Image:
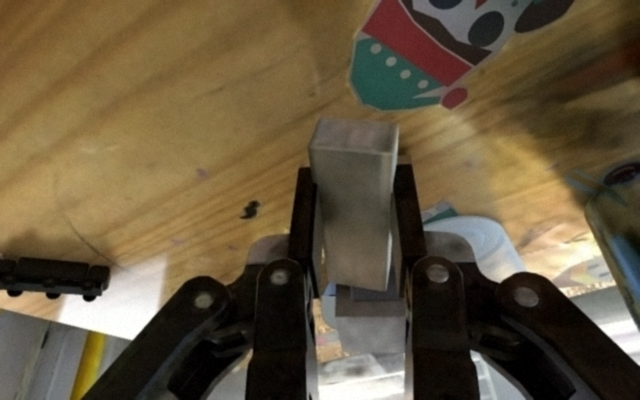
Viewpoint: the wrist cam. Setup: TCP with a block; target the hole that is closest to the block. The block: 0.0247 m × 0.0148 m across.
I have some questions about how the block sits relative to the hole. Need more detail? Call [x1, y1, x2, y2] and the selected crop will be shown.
[230, 90, 480, 340]
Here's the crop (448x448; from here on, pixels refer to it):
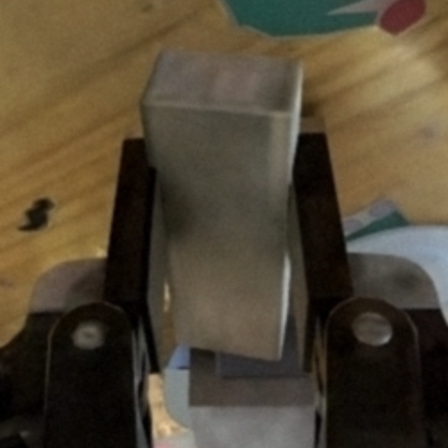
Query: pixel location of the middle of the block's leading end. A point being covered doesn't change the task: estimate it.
(232, 327)
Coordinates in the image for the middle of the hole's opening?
(269, 346)
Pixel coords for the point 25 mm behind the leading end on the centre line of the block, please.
(229, 265)
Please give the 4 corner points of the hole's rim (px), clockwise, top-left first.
(215, 317), (319, 315), (326, 377), (216, 377)
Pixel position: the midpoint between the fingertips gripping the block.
(225, 172)
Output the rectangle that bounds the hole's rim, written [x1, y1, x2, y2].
[215, 315, 326, 377]
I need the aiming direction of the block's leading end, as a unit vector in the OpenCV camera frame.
[0.10, 0.67, 0.74]
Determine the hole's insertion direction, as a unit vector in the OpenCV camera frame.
[0.11, 0.59, 0.80]
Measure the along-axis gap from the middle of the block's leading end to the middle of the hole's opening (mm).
4
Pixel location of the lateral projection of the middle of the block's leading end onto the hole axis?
(269, 338)
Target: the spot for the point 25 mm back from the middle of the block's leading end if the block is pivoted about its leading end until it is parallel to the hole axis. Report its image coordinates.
(229, 275)
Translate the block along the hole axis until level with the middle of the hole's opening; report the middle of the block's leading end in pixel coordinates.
(232, 334)
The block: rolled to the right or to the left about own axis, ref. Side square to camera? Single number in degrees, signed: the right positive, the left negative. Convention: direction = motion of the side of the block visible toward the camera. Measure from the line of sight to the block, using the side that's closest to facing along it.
-12
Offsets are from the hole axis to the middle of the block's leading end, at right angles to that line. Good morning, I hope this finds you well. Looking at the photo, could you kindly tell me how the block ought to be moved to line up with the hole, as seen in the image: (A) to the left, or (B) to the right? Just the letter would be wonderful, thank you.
B
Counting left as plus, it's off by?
9 mm
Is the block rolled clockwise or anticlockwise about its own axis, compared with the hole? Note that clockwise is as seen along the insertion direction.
clockwise
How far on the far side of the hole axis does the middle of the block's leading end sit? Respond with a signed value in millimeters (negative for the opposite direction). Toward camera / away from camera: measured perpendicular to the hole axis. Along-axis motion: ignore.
3
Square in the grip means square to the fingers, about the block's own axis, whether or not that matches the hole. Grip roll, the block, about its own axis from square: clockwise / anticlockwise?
clockwise
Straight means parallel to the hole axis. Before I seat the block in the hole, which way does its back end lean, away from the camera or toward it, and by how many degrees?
Away from the camera, by 6 degrees.
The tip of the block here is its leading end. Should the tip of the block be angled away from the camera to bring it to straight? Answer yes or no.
yes
